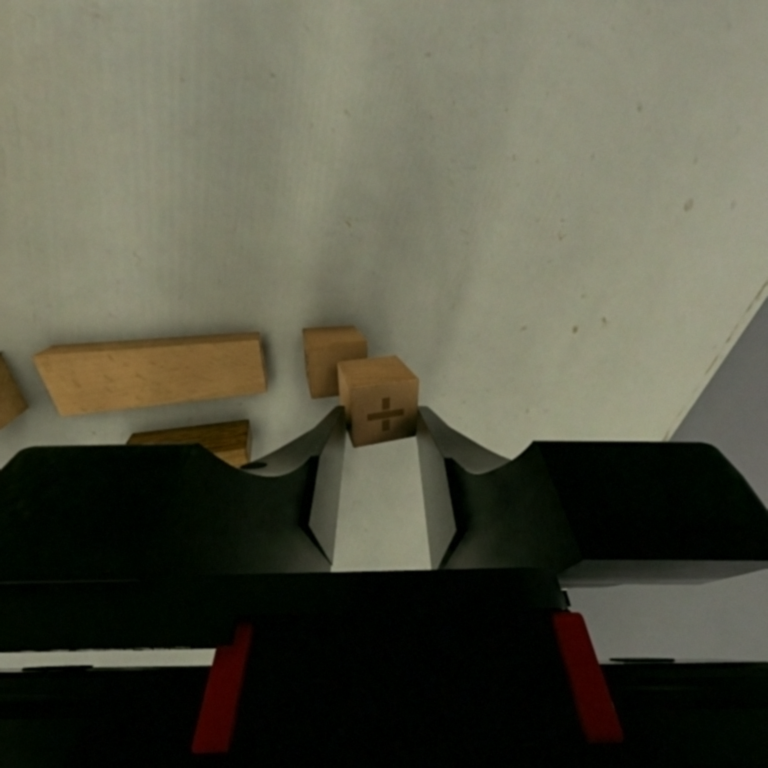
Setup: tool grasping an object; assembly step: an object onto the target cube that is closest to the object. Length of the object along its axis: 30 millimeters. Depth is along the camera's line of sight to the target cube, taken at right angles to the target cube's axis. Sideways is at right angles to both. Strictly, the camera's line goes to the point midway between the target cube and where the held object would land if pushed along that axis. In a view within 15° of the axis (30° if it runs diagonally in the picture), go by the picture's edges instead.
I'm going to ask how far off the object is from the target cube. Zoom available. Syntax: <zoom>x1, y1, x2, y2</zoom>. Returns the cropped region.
<zoom>260, 270, 420, 430</zoom>
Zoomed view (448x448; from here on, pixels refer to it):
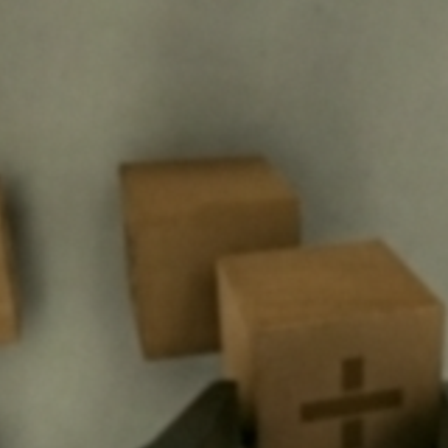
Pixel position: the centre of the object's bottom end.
(302, 322)
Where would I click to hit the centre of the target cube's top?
(222, 282)
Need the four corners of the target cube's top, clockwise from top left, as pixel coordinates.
(131, 208), (303, 196), (301, 346), (143, 364)
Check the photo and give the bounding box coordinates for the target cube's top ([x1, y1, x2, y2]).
[131, 196, 303, 364]
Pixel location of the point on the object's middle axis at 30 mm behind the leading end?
(352, 404)
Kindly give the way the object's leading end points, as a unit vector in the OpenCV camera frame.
[-0.30, -0.42, 0.86]
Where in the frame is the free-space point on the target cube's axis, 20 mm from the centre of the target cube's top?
(244, 329)
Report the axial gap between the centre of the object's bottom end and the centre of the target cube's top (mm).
9 mm
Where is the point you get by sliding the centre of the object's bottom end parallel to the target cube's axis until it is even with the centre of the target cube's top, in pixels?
(290, 302)
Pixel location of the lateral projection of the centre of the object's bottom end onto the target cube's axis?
(231, 301)
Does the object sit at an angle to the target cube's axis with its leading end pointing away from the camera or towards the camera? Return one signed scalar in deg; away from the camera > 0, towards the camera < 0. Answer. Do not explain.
0.6
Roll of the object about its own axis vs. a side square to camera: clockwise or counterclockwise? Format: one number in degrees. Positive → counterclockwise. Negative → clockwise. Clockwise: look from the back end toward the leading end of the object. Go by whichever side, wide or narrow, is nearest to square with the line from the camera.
-26.4
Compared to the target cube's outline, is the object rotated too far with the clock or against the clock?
against
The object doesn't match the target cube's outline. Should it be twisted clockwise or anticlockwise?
clockwise
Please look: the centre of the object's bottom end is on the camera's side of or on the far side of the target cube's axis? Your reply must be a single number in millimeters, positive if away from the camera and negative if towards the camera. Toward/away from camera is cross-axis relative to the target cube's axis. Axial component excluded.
11
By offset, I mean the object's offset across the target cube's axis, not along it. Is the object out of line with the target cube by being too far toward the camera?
No
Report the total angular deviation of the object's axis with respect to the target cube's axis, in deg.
0.7°
